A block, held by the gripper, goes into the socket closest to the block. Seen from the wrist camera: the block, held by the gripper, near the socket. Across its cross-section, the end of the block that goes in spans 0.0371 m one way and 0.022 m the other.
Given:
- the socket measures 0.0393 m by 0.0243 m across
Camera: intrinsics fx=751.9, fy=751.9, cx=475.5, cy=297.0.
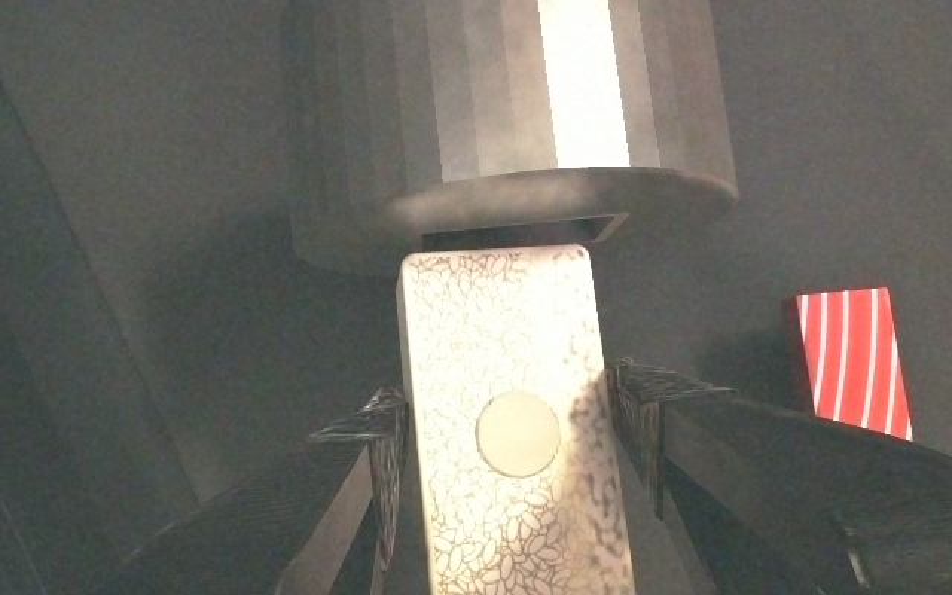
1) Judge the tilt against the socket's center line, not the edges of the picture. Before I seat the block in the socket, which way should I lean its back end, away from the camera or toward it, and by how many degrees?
Away from the camera, by 5 degrees.
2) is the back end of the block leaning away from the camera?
no
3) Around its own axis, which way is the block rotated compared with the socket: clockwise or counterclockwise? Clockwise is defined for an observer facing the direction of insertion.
Clockwise
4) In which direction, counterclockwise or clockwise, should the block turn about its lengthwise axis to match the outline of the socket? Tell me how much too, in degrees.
7° counterclockwise
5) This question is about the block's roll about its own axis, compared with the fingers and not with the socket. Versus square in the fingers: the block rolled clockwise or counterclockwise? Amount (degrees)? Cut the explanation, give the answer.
9° clockwise
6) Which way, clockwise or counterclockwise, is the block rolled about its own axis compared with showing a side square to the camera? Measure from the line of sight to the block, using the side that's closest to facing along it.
Clockwise
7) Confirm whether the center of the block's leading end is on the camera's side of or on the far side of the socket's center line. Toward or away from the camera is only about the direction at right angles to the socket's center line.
Camera's side
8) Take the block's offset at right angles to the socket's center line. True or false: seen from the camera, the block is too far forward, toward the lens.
True
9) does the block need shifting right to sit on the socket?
yes
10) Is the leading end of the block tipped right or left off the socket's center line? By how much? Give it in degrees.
0°
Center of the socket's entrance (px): x=513, y=237
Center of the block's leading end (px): x=487, y=262
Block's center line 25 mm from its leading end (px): x=500, y=383
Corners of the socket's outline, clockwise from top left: x=419, y=233, x=616, y=215, x=593, y=240, x=423, y=257
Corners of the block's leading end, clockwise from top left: x=402, y=251, x=587, y=241, x=558, y=271, x=396, y=281
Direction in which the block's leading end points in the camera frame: [-0.10, -0.97, 0.22]
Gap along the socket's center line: 5.7 mm
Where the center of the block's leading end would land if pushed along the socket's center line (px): x=484, y=235
